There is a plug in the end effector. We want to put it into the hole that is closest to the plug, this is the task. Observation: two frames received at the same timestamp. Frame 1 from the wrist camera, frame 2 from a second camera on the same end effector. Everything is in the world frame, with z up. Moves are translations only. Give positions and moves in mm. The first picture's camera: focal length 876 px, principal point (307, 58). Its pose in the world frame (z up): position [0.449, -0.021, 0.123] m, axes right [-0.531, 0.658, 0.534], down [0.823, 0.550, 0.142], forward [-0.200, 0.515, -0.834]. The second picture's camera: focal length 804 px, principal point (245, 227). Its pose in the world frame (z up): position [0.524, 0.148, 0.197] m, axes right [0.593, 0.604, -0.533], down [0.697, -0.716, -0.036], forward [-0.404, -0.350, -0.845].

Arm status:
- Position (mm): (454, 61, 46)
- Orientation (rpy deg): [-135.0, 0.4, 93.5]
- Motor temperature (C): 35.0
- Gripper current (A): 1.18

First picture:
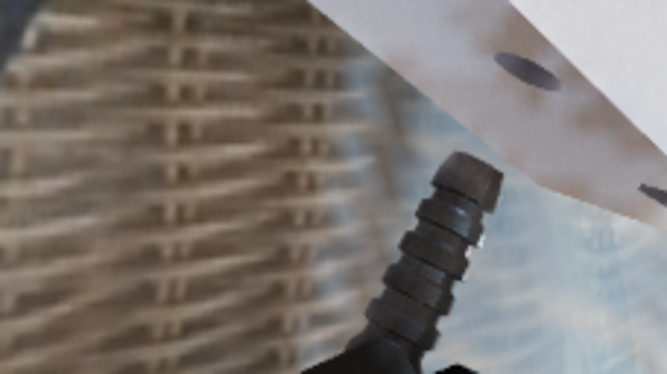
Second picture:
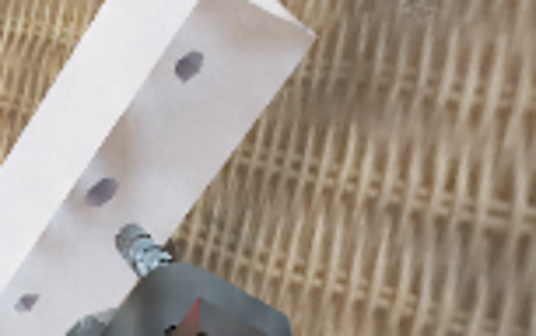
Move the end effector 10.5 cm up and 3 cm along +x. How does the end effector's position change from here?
(30, 0, 105)
